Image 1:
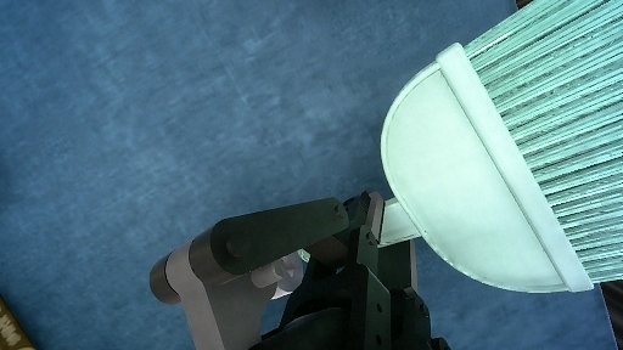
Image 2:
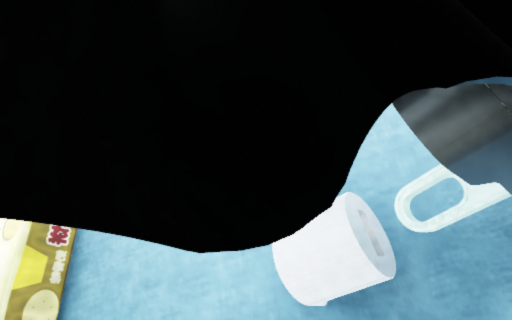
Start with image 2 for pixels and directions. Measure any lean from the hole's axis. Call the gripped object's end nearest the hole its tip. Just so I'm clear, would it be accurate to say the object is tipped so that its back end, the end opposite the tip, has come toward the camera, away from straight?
Yes

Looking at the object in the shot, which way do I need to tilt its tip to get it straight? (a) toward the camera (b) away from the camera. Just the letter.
a

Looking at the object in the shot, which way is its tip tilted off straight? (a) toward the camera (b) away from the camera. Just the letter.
b

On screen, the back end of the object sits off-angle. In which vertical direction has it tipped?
Up

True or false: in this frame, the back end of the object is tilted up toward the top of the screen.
True

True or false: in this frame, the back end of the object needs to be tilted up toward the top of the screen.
False
